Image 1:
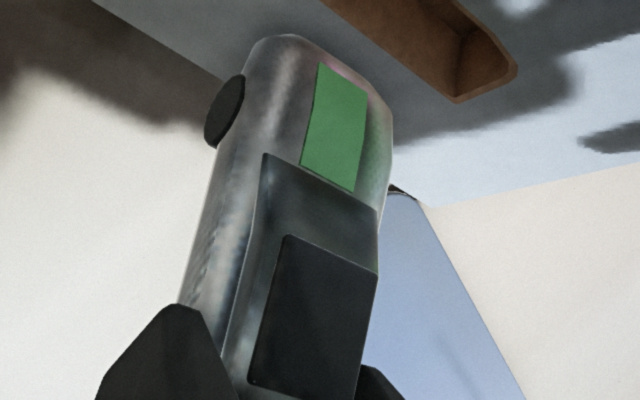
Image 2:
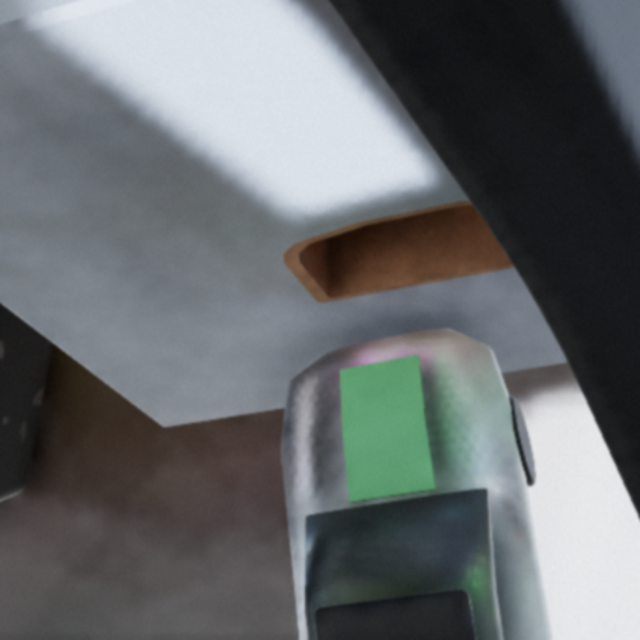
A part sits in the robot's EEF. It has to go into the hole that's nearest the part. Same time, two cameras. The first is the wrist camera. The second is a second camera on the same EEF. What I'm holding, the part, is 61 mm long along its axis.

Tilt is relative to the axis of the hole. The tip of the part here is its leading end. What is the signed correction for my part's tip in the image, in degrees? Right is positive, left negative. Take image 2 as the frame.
2°
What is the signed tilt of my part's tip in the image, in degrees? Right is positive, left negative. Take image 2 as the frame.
-2°
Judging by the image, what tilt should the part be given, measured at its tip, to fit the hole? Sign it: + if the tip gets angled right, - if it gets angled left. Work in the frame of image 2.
2°
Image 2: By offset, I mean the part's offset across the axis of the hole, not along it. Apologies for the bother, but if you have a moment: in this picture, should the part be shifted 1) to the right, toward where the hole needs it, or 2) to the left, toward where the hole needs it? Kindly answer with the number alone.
1
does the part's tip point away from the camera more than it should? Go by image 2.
no
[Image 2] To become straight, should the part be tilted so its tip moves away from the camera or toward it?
It should be tilted so its tip moves away from the camera.
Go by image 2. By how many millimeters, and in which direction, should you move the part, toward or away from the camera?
11.0 mm toward the camera
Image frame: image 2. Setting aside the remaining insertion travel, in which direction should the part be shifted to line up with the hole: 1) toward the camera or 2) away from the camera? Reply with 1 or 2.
1
